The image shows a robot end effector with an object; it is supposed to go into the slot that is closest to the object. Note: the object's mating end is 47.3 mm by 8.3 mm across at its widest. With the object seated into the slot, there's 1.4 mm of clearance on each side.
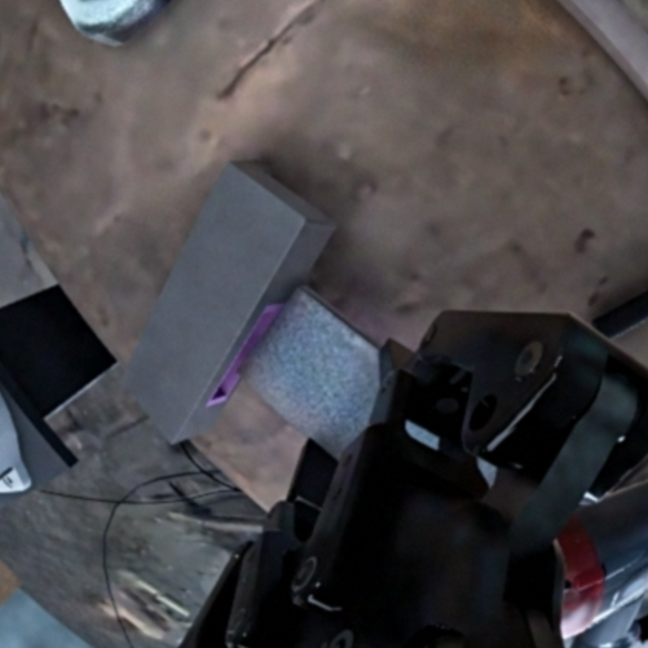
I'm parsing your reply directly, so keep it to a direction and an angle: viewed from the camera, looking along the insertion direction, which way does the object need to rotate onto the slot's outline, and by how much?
counterclockwise 5°

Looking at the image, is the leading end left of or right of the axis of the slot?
Right

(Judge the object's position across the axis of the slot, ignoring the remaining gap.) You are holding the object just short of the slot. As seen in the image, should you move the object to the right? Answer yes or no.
No

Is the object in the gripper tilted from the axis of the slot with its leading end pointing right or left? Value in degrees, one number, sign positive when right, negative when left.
0

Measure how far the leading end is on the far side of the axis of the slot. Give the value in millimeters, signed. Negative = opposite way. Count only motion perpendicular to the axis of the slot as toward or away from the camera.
-3

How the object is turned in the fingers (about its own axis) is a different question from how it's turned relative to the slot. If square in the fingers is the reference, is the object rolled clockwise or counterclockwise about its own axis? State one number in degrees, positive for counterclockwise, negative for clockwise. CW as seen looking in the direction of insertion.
0
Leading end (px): (269,329)
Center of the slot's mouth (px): (243,358)
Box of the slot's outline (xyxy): [209, 310, 279, 401]
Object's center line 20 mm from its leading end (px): (304,361)
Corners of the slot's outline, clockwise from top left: (263,313), (279,310), (226,395), (209,401)
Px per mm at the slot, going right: 2.4
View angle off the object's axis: 69 deg

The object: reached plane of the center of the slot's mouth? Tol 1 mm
Yes
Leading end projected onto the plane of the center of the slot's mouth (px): (268,329)
